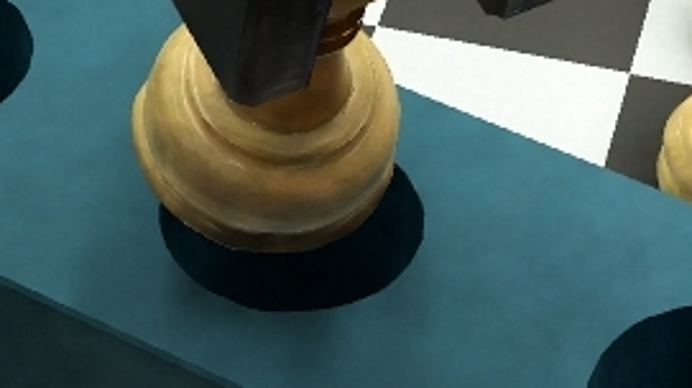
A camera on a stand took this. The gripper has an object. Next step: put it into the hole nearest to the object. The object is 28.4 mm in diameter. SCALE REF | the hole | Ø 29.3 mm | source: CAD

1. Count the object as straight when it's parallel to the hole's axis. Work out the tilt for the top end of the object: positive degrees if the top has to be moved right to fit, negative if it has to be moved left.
-8°
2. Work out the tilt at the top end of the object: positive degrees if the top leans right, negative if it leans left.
+8°
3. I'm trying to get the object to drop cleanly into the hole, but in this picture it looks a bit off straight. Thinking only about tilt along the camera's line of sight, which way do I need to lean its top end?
Away from the camera
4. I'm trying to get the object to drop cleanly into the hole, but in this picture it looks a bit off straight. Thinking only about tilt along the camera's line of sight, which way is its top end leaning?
Toward the camera
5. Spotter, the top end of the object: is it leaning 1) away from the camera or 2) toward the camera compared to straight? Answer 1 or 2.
2
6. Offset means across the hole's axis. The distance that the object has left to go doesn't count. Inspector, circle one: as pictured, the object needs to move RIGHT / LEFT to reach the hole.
Right
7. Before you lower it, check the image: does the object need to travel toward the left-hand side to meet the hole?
No
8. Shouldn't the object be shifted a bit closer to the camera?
No
